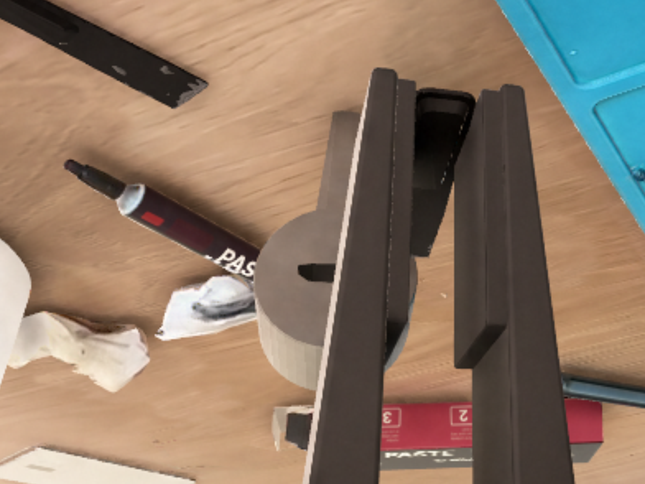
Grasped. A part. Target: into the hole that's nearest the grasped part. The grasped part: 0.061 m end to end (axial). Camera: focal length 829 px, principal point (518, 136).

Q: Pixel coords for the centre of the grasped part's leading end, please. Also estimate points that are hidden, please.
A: (393, 257)

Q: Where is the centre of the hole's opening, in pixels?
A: (337, 273)

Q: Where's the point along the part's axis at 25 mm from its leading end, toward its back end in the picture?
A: (412, 202)

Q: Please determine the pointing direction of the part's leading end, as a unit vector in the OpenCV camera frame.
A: [-0.27, 0.55, 0.79]

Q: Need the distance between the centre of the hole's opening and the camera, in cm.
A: 20.0 cm

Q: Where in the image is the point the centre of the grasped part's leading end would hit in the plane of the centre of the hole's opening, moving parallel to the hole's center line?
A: (389, 286)

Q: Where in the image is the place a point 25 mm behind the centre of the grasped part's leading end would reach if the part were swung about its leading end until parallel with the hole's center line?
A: (402, 193)

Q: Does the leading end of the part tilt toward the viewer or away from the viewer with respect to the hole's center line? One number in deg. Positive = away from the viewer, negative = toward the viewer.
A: 4.3

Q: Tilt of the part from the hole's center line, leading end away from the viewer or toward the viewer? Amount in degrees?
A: away, 4.3 deg

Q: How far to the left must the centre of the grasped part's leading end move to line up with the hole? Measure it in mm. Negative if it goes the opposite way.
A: 12.3

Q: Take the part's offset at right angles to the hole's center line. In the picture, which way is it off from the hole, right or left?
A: right

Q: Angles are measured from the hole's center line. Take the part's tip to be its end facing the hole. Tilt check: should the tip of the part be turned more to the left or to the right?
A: right

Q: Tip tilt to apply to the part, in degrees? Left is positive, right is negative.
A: -4.8°

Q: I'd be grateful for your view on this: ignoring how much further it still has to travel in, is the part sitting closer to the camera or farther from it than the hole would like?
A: closer

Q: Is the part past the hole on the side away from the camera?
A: No

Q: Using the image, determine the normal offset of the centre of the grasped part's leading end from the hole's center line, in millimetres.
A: 12.6 mm
